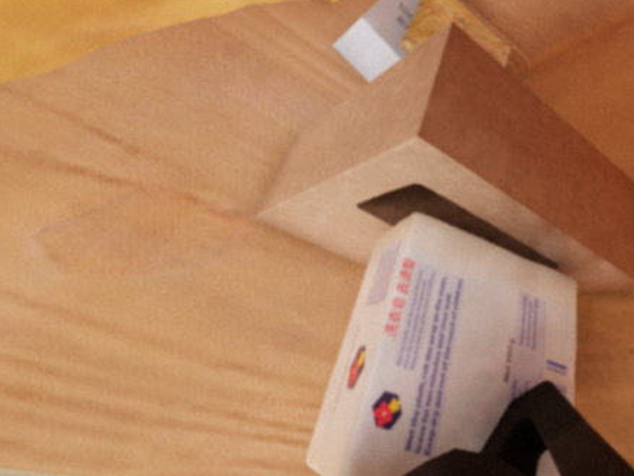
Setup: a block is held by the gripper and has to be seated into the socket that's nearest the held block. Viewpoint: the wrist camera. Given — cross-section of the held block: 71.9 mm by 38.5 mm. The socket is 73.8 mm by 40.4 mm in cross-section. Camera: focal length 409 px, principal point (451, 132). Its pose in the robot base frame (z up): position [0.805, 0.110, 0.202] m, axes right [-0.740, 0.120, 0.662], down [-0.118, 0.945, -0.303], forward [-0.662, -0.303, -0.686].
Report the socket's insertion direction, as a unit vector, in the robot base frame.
[-0.42, -0.91, 0.00]

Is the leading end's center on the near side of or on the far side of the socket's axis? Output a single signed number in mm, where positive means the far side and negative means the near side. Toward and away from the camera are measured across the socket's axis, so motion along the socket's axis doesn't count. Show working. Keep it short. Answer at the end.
Leading end at (475, 254), socket at (460, 237)
Gap along the axis ≈ 2.9 mm
Pushed straight in, it lands at (476, 247)
Its miss has a component of 7.2 px to the far side
Scale that way ≈ 0.89 px/mm
Offset = 7.2 / 0.89 = 8.1 mm
=> 8.1

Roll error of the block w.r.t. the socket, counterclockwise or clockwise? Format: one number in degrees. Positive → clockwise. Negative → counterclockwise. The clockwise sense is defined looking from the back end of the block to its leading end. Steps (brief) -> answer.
Across its leading end, its midline runs from (394, 222) to (545, 283)
Matched to the socket, that would run from (405, 217) to (531, 285)
So it's rolled about 13° counterclockwise
=> -13

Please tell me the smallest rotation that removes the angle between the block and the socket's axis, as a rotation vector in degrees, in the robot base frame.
[-2, 1, 1]

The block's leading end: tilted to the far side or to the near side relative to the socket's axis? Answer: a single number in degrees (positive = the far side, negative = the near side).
2

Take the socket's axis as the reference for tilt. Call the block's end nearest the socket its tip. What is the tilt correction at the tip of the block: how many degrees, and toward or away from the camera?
2° toward the camera

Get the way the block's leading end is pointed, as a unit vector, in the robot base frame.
[-0.43, -0.90, -0.04]

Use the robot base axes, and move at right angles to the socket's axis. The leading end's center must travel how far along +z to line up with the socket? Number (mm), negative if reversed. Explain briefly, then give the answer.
Move right ≈ -6.8 mm, along [-0.69, 0.32, 0.65]
Move to the far side ≈ -8.0 mm, along [-0.59, 0.28, -0.76]
z: -6.8 × 0.65 + -8.0 × -0.76 = 1.7 mm
=> 1.7

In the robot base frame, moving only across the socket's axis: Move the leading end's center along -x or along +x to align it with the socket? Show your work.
Move right ≈ -6.8 mm, along [-0.69, 0.32, 0.65]
Move to the far side ≈ -8.0 mm, along [-0.59, 0.28, -0.76]
x: -6.8 × -0.69 + -8.0 × -0.59 = 9.4 mm
=> +x

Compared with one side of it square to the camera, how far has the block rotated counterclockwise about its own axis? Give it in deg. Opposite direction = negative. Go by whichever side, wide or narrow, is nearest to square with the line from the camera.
-29

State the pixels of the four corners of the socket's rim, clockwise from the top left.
(351, 205), (418, 181), (563, 267), (487, 274)

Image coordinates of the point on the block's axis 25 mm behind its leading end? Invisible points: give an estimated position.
(463, 323)

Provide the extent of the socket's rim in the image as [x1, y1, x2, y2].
[351, 181, 563, 274]

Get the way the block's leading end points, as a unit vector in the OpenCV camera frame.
[0.19, -0.79, 0.58]

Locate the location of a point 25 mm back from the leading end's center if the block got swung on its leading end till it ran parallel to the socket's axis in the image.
(462, 323)

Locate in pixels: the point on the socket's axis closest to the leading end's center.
(458, 244)
